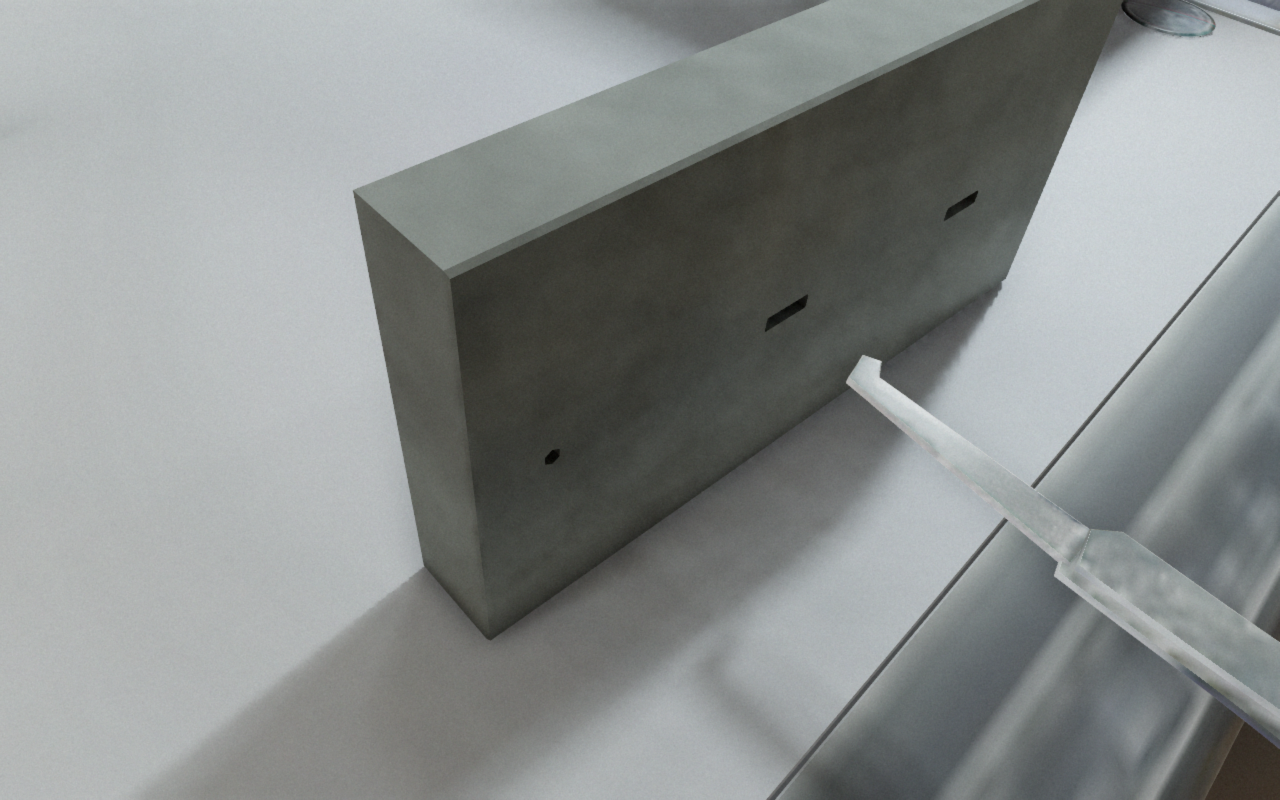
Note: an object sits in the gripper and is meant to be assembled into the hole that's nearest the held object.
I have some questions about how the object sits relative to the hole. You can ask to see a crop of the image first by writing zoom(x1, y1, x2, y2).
zoom(680, 200, 1090, 610)
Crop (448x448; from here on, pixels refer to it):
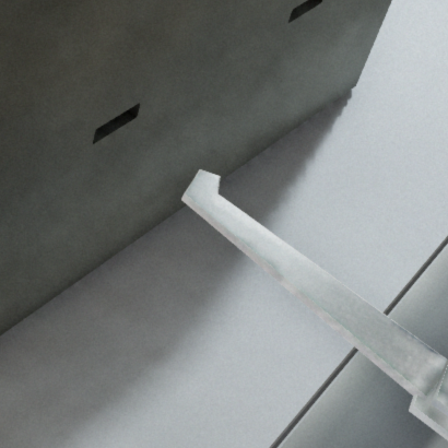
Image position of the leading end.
(187, 179)
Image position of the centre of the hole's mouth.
(116, 123)
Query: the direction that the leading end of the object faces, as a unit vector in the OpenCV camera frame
[-0.68, -0.59, 0.44]
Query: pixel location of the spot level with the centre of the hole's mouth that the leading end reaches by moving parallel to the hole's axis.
(122, 132)
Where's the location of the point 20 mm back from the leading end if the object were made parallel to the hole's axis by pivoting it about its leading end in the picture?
(323, 277)
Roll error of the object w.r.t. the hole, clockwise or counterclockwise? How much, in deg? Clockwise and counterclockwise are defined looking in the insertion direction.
1 degree clockwise
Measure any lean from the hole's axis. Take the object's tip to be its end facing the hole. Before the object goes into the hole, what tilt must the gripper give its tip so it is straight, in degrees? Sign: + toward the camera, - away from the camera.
-3°
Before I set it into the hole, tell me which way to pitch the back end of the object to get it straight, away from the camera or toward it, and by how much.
Toward the camera by 3°
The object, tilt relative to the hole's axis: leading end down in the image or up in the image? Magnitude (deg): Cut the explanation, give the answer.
1 degree up
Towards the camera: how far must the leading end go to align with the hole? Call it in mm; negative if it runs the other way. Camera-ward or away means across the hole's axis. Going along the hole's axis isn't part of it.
+3
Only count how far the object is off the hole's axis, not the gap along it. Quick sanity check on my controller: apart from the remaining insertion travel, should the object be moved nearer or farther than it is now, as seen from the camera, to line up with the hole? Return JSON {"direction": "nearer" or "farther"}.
{"direction": "nearer"}
